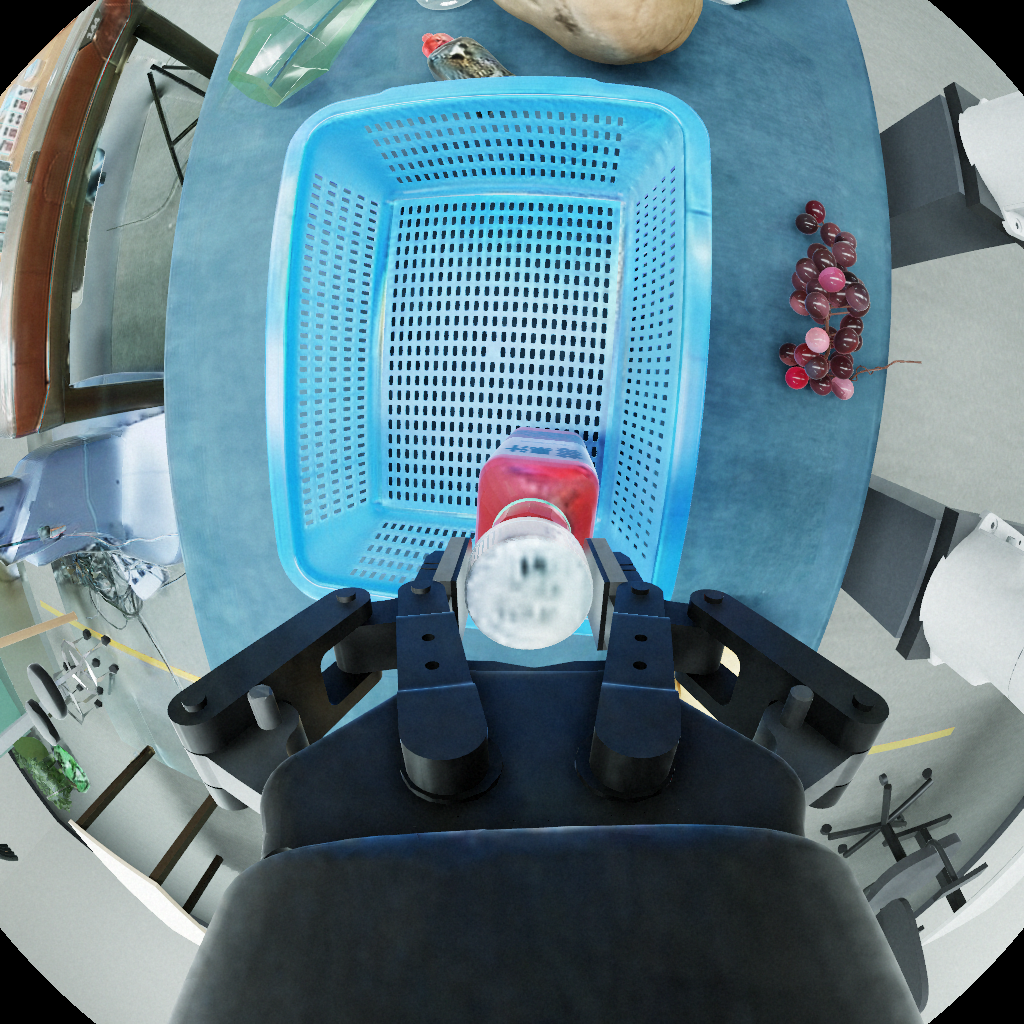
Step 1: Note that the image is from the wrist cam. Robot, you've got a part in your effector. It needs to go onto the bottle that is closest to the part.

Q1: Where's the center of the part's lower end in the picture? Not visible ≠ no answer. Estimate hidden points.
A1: (527, 574)
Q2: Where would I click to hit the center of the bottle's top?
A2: (528, 553)
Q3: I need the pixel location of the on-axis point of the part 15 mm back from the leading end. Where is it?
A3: (528, 595)
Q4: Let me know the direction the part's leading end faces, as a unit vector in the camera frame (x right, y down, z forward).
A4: [0.01, -0.29, 0.96]
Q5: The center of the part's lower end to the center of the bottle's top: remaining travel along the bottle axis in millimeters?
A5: 29 mm
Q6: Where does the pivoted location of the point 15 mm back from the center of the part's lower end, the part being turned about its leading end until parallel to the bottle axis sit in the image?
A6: (523, 594)
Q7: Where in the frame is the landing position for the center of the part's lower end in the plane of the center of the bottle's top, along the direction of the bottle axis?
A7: (533, 543)
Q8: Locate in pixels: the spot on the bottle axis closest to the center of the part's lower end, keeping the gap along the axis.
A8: (521, 585)
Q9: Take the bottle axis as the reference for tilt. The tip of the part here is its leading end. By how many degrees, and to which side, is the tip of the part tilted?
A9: 5.8° to the left
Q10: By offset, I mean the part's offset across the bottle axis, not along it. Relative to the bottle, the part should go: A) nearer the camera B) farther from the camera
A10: B
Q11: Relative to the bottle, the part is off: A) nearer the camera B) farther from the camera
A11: A
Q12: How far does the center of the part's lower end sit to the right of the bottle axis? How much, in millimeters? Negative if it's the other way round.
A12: 1
